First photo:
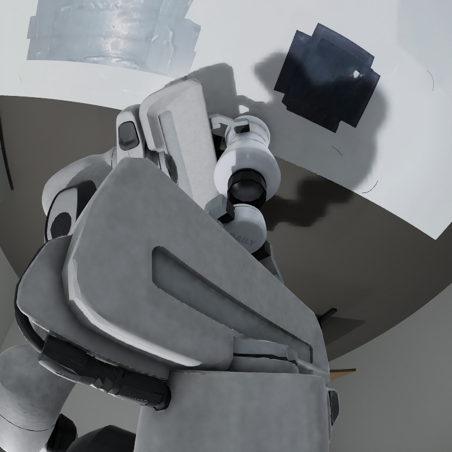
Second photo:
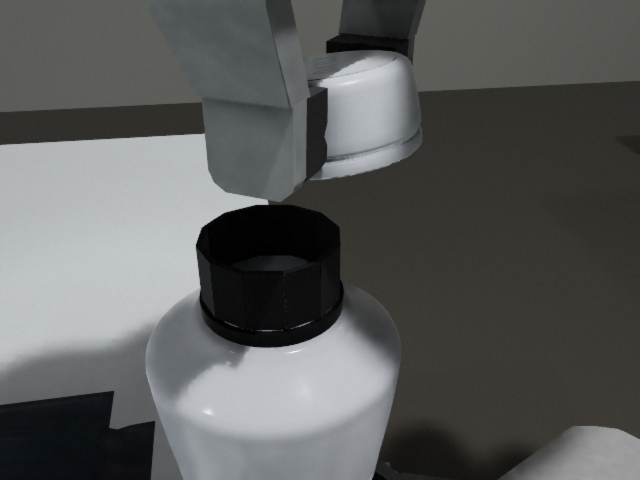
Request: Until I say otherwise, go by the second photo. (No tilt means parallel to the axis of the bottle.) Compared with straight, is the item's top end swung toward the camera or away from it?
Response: The top end is swung away from the camera.

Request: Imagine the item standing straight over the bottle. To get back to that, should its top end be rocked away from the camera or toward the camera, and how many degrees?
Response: Toward the camera, 6 degrees.

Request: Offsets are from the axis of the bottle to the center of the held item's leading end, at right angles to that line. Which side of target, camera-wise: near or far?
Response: Far.

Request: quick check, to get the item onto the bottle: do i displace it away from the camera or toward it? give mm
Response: toward the camera, 1.8 mm

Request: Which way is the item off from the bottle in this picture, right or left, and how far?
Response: Right, 15.0 mm

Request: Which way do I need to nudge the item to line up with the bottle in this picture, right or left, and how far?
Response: Left, 15.0 mm

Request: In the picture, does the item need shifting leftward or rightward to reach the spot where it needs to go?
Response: It needs shifting leftward.

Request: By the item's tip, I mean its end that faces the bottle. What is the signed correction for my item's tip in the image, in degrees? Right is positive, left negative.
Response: -7°

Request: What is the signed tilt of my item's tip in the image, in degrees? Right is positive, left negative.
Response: 7°

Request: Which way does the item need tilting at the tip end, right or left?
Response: Left
